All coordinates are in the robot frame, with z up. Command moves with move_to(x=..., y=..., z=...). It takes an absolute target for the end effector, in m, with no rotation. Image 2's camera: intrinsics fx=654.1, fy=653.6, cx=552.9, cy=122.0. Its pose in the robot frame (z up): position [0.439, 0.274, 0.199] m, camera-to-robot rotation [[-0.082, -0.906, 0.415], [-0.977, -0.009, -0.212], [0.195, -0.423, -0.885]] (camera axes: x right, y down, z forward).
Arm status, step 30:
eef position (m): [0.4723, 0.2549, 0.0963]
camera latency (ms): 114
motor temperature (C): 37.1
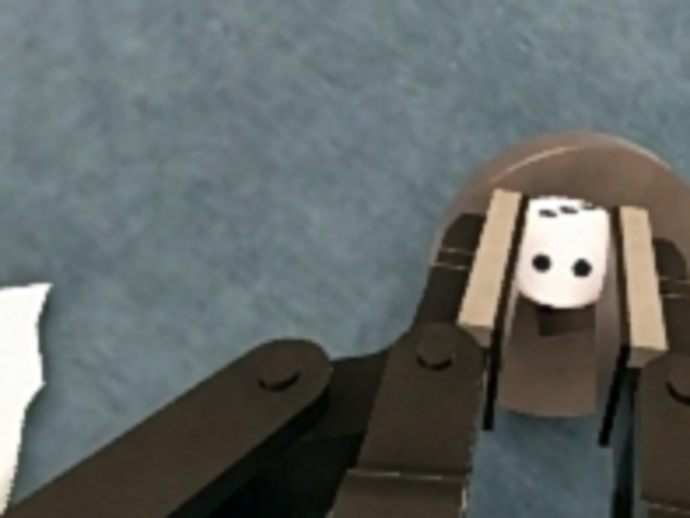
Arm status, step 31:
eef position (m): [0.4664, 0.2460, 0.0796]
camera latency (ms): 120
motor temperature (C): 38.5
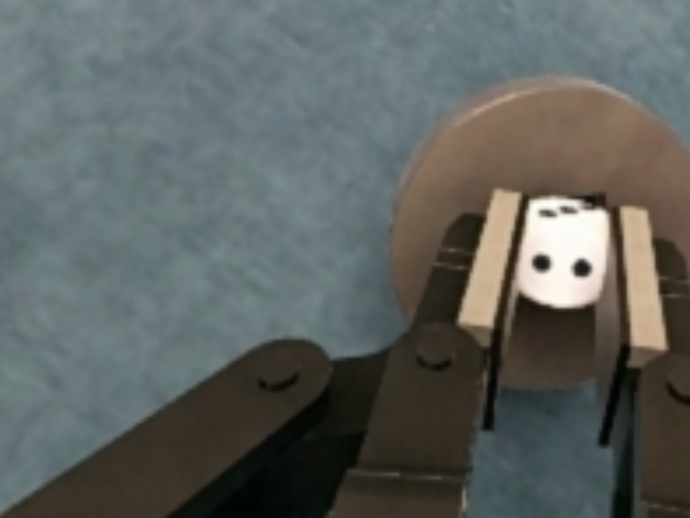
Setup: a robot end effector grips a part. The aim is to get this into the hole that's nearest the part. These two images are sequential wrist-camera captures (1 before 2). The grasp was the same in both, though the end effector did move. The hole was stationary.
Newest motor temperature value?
38.5 C

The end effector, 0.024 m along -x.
move_to(x=0.4424, y=0.2460, z=0.0796)

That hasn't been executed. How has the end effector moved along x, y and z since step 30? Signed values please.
[-0.0059, -0.0089, -0.0167]

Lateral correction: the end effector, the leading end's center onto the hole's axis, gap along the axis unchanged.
move_to(x=0.4632, y=0.2463, z=0.0770)
